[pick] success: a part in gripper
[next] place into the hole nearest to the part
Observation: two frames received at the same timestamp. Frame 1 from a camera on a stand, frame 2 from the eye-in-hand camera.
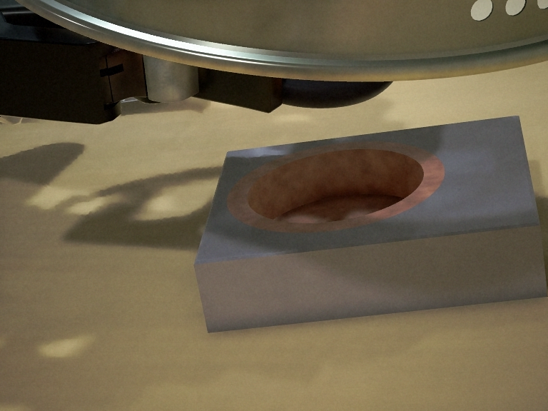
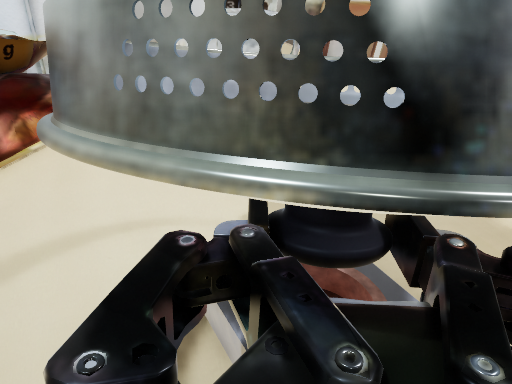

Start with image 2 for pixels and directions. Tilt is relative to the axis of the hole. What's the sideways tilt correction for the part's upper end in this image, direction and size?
Right, 3°
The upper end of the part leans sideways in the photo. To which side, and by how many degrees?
Left, 3°
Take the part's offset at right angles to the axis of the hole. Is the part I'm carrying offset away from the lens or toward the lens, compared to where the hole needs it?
It's offset toward the lens.
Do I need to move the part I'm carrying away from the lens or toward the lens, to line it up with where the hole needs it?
I need to move it away from the lens.
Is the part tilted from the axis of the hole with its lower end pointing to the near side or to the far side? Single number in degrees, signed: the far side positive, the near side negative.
-14
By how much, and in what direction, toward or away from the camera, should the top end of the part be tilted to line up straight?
14° toward the camera
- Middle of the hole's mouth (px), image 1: (334, 184)
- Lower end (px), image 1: (313, 77)
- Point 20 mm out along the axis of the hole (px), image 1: (325, 127)
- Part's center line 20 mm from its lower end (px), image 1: (316, 18)
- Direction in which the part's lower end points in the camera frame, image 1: [-0.04, 0.85, 0.52]
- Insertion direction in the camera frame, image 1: [0.16, 0.90, 0.39]
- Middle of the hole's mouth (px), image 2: (315, 302)
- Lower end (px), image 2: (324, 245)
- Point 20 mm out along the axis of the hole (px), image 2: (320, 271)
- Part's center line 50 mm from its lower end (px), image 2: (335, 128)
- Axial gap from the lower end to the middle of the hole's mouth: 36.6 mm
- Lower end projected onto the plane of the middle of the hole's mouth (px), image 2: (314, 306)
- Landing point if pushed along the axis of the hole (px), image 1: (330, 182)
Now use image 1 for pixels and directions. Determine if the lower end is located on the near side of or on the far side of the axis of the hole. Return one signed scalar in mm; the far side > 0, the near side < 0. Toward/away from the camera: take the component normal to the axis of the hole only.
2.1
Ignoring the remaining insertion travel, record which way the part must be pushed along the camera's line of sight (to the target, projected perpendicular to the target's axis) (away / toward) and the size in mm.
Toward, 2.1 mm
